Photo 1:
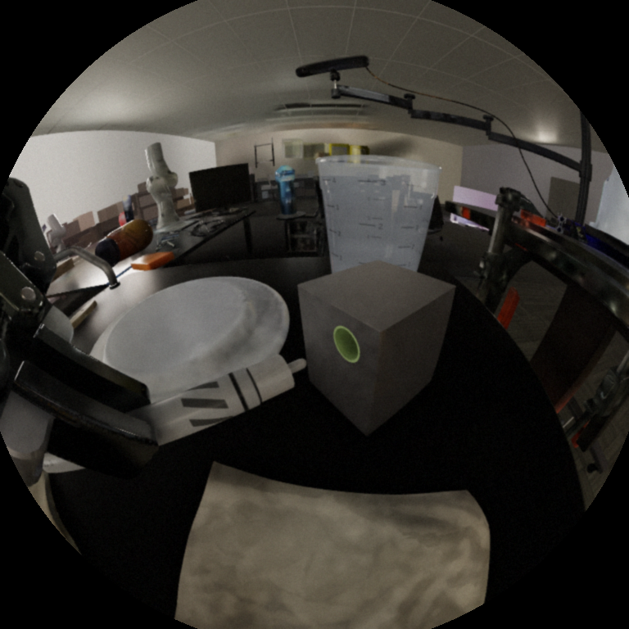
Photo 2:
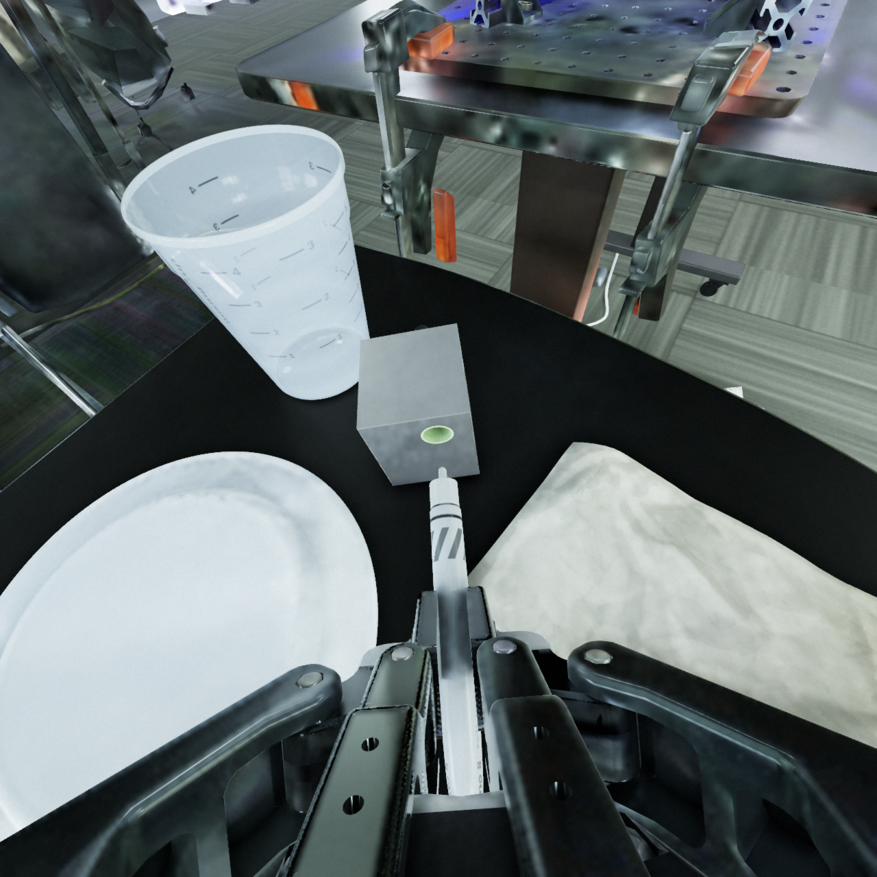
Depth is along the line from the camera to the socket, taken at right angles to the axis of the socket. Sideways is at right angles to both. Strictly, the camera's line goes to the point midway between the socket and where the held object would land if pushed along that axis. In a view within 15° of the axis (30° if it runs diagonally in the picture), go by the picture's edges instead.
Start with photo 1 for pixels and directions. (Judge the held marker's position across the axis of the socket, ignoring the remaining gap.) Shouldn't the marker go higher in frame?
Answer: No
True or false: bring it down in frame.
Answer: True
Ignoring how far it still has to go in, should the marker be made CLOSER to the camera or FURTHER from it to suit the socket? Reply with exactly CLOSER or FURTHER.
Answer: FURTHER
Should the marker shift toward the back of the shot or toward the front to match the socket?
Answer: Toward the back
